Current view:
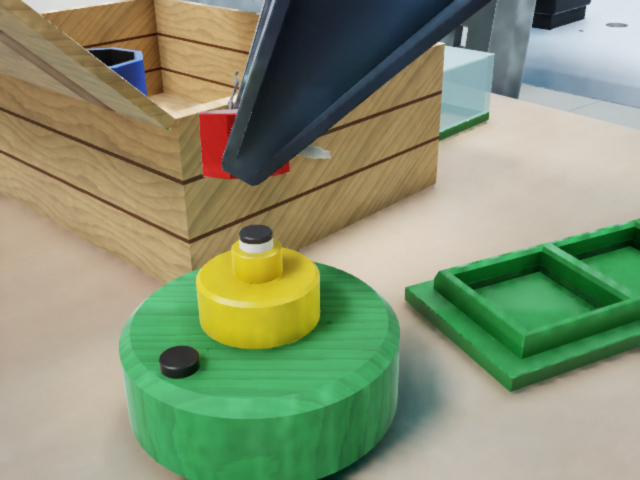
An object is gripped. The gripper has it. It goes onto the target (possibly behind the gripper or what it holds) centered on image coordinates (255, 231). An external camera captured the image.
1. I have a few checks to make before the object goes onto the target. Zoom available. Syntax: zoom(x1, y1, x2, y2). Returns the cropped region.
zoom(190, 120, 350, 280)
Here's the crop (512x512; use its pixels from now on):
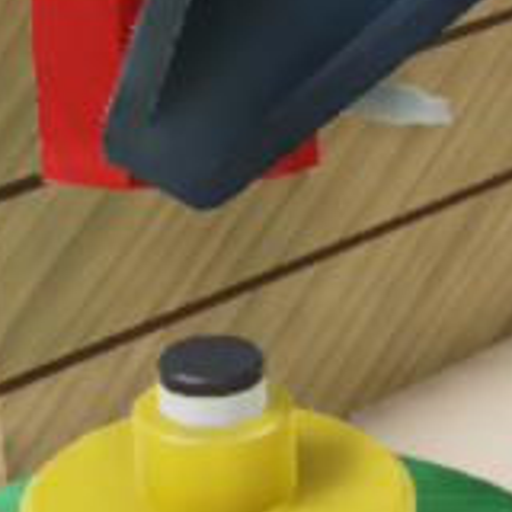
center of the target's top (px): (210, 355)
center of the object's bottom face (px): (177, 172)
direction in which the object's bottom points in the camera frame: [0.03, 0.97, 0.22]
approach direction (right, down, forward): [0.01, 0.89, 0.45]
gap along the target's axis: 12 mm
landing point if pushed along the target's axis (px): (186, 320)
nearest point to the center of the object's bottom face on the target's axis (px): (201, 203)
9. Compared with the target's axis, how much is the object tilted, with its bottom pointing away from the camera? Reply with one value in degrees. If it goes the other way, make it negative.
-13.8
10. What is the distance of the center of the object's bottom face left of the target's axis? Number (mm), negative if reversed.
2
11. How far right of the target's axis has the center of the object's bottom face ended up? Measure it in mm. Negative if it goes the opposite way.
-2
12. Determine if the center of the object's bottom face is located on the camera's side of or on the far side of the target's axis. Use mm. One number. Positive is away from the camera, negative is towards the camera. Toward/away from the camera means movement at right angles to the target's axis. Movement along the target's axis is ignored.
6
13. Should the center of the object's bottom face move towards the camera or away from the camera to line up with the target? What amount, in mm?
6 mm towards
